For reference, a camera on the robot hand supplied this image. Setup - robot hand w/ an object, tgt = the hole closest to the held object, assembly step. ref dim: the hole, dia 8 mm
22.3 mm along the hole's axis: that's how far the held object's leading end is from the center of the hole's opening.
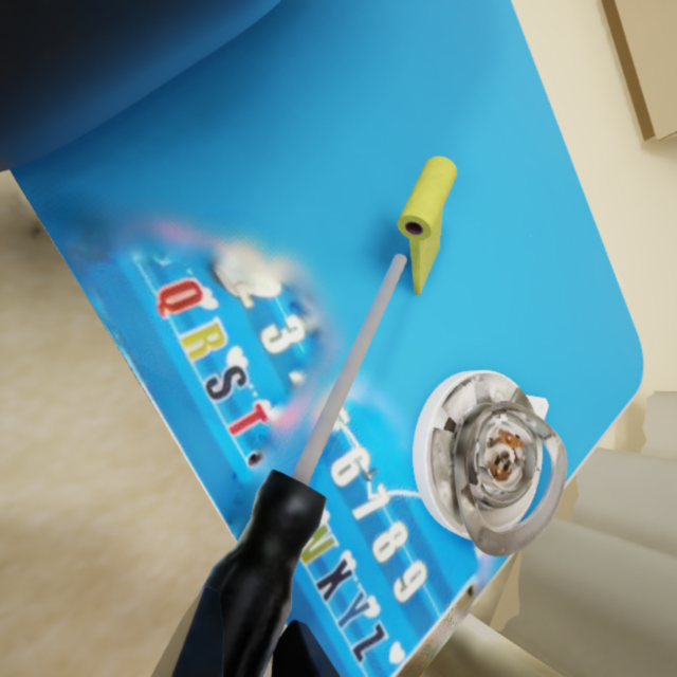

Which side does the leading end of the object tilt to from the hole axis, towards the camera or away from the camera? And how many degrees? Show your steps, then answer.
If it were straight, the object would be seen about 57° from end-on
It's seen about 47° from end-on
Its tail end leans 57 - 47 = 10° towards the camera, so its leading end points away from the camera
Answer: 10° away

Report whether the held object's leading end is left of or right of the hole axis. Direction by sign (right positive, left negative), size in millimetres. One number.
+0.2

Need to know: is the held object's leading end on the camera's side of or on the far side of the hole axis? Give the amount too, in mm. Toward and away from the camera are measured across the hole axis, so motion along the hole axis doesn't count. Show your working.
Leading end at (400, 258), hole at (413, 228)
Gap along the axis ≈ 22.3 mm
Pushed straight in, it lands at (417, 221)
Its miss has a component of 7.5 px towards the camera
Scale that way ≈ 1.37 px/mm
Offset = 7.5 / 1.37 = 5.5 mm
Answer: 5.5 mm to the camera's side

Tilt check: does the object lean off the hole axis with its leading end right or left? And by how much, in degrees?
0°

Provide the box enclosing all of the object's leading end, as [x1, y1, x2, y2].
[394, 253, 407, 263]

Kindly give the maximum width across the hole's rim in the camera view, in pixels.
16

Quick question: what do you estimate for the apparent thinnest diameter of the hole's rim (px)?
10

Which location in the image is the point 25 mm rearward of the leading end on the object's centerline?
(382, 298)

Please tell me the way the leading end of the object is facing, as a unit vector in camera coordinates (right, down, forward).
[0.39, -0.80, 0.46]

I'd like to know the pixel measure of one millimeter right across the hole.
2.0

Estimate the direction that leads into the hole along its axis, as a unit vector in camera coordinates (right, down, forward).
[0.41, -0.85, 0.31]
